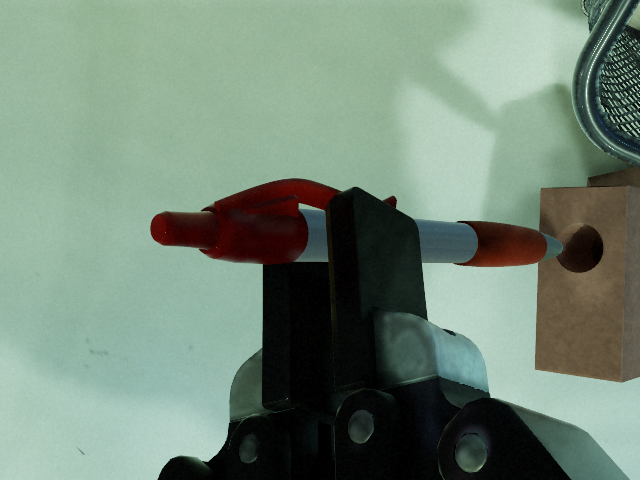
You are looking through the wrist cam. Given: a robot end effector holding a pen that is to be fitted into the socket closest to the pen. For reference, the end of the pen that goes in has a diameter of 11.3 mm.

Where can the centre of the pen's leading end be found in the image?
[556, 247]

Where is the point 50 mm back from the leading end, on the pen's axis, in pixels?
[471, 243]

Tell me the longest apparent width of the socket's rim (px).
50 px

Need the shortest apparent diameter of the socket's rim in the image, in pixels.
48 px

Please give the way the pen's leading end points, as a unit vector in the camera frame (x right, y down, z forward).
[0.67, 0.03, 0.74]

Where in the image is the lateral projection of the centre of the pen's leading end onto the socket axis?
[572, 247]

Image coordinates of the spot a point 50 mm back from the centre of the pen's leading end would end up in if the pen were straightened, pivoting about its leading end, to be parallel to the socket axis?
[471, 243]

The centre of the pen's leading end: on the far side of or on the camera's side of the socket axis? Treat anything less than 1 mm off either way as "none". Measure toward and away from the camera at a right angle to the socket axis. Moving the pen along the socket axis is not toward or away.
far side

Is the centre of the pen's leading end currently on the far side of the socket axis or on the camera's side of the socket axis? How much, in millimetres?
far side, 4.9 mm

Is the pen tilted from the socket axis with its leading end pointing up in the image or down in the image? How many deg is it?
0 degrees
